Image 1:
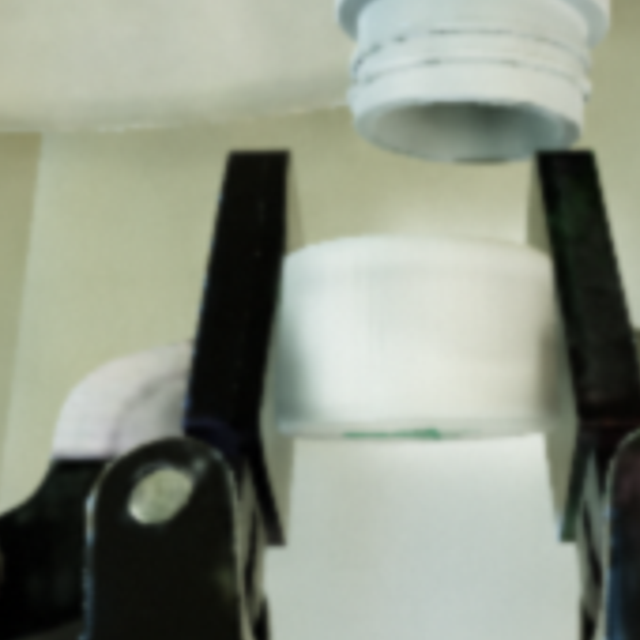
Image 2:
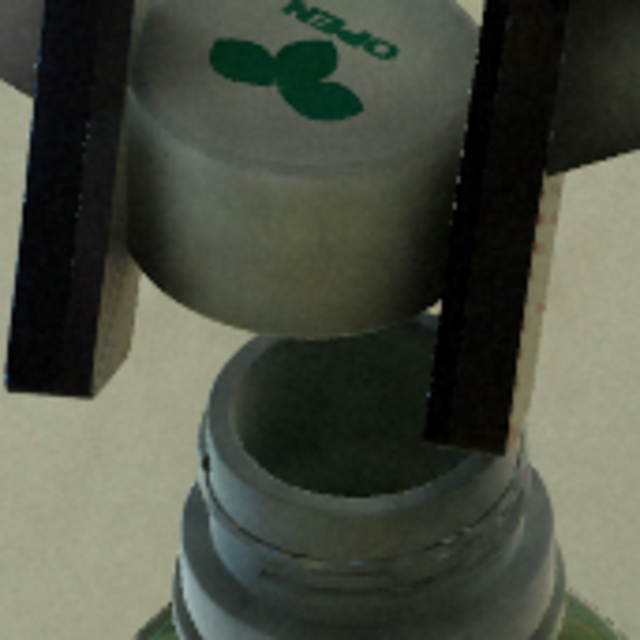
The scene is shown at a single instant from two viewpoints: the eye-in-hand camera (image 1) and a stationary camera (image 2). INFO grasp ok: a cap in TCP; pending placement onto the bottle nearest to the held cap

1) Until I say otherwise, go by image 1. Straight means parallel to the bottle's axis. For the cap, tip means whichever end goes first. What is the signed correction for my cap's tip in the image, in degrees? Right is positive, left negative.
4°

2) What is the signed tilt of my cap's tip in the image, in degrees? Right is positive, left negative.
-4°

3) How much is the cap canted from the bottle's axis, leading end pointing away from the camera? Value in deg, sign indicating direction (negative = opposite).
3

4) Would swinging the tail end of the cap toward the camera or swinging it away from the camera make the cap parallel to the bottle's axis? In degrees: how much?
Away, 3°

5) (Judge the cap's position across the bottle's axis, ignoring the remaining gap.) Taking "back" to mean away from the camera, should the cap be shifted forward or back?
back

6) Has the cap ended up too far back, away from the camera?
No

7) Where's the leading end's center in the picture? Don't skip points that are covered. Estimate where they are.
x=416, y=266

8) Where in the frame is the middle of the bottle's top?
x=467, y=134

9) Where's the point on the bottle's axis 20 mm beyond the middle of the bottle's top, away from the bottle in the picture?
x=459, y=312

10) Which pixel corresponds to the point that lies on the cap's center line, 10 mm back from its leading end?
x=417, y=361

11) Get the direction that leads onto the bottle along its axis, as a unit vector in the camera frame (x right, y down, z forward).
[0.05, -0.98, 0.19]

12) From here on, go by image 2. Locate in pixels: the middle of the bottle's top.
x=361, y=406

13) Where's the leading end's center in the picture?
x=302, y=224

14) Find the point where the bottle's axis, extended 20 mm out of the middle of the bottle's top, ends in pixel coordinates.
x=352, y=223

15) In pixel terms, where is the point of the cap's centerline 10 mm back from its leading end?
x=306, y=128

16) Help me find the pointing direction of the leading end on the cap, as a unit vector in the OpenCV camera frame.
[-0.02, 0.78, 0.63]

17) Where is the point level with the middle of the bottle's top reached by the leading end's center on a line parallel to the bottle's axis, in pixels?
x=310, y=369

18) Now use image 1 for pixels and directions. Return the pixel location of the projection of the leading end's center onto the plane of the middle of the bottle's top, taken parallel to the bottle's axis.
x=423, y=121

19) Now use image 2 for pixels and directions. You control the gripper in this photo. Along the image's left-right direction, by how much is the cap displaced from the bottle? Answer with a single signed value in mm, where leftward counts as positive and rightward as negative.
+4.0 mm

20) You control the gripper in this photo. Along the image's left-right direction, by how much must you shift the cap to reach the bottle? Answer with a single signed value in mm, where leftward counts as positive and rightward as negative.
-4.0 mm
